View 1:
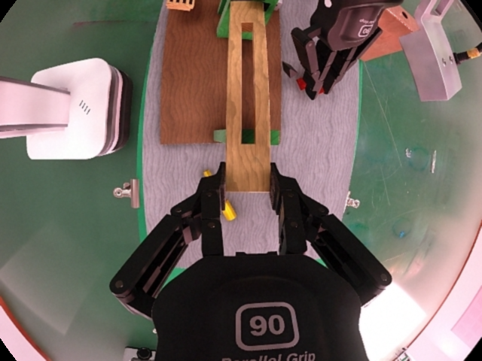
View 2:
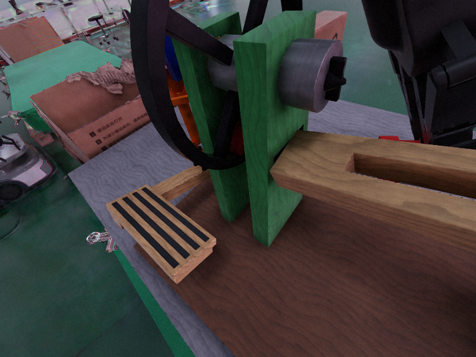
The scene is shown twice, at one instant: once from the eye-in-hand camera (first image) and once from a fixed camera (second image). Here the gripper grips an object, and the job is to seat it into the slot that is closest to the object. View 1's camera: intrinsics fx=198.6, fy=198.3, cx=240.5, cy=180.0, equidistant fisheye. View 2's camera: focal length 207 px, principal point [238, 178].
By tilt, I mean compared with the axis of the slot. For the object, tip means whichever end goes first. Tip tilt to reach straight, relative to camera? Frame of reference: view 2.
10° toward the camera.
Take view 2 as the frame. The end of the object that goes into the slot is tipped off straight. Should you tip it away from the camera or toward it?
toward
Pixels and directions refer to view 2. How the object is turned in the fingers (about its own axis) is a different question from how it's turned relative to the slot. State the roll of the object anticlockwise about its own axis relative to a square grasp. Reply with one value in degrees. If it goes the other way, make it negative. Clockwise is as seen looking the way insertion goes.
2
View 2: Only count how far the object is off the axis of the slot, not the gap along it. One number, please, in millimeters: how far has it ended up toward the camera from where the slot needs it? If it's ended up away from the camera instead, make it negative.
+4.9 mm
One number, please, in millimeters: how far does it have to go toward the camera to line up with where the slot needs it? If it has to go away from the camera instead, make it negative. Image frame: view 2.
-4.9 mm
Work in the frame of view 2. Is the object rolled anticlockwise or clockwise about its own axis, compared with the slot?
anticlockwise
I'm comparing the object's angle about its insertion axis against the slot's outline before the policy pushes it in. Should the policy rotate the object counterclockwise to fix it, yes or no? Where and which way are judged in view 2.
No.
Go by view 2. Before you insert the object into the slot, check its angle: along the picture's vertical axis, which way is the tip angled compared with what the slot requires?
Down
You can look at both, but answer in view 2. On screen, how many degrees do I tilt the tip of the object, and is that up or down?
7°, up
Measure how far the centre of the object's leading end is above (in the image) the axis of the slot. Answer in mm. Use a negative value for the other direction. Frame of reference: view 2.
-4.5
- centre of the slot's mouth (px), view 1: [252, 5]
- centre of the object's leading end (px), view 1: [246, 5]
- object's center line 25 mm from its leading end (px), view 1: [246, 19]
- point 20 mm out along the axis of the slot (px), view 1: [252, 18]
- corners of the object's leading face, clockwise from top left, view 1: [230, 0], [263, 0], [262, 10], [231, 10]
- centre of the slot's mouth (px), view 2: [289, 150]
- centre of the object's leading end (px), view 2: [287, 157]
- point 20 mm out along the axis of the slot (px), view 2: [319, 161]
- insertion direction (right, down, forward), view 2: [-0.77, -0.39, 0.50]
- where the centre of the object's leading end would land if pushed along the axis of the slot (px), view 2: [284, 156]
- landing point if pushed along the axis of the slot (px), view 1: [246, 4]
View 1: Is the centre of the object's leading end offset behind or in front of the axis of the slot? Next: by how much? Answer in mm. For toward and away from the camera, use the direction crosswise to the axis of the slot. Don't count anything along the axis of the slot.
1.9 mm in front
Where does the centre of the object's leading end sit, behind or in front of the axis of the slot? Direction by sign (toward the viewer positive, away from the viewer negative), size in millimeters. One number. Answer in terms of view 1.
1.9
